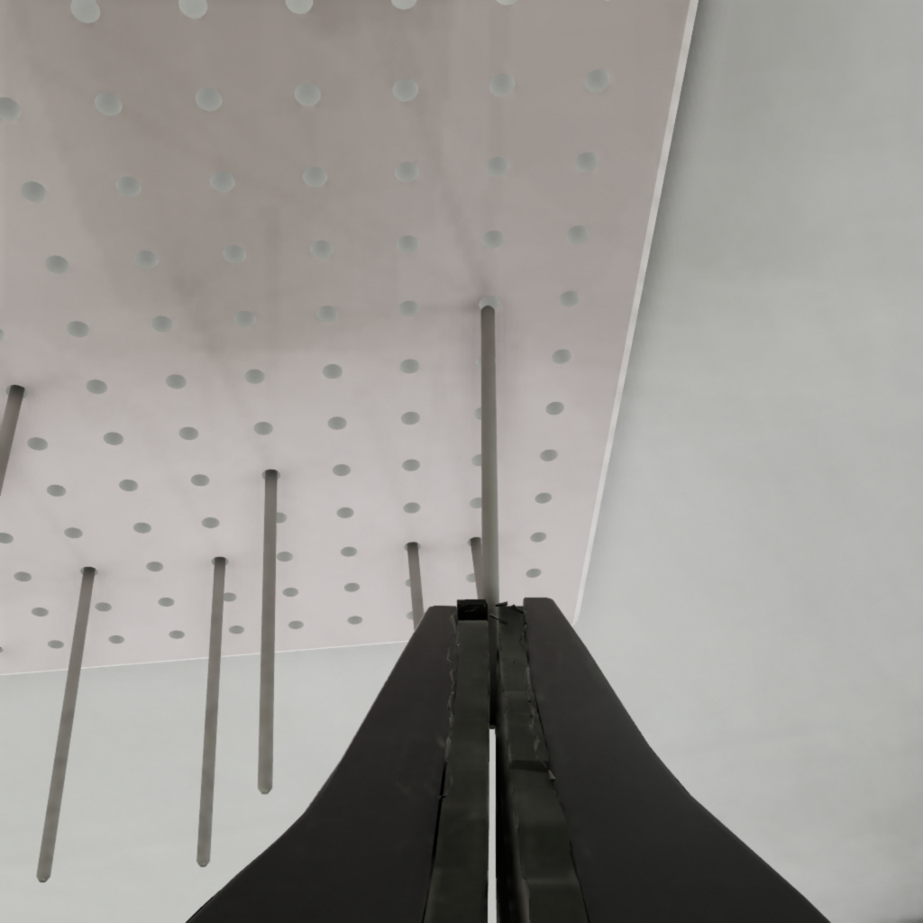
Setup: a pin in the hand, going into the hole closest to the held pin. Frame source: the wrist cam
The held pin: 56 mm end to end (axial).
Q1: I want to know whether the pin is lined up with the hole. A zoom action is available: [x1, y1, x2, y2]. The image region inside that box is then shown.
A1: [340, 190, 620, 470]
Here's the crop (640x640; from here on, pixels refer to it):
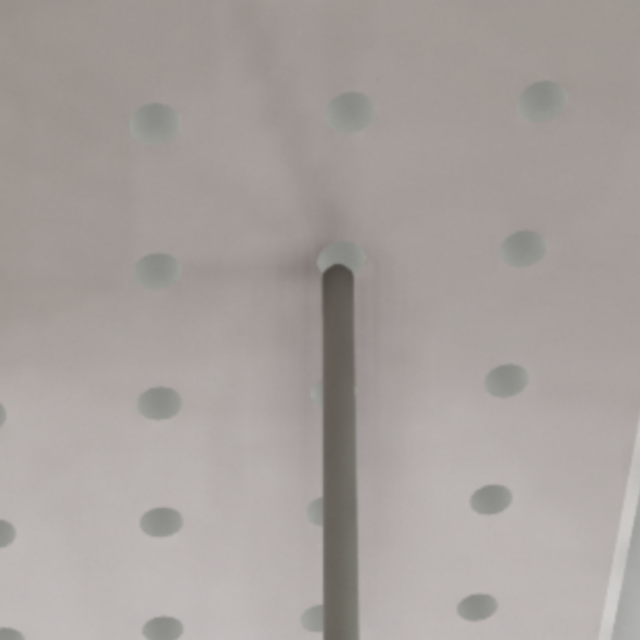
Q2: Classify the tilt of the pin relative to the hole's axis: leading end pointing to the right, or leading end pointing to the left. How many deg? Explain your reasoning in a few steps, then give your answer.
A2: Leading end at (337, 269)
20 mm back along its center line: (340, 550)
If it were straight, that would be at (385, 545)
The difference has a component of 44.6 px to the left
At about 20.72 px/mm, that's 44.6 / 20.72 = 2.2 mm
Its rear end leans asin(2.2 / 20) = 6° that way, so its leading end points to the right
Answer: 6 degrees right
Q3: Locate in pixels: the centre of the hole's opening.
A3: (341, 259)
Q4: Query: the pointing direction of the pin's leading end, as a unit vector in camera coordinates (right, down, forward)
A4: [0.01, -0.77, 0.64]
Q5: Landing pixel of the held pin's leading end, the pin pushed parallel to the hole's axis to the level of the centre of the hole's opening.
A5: (336, 259)
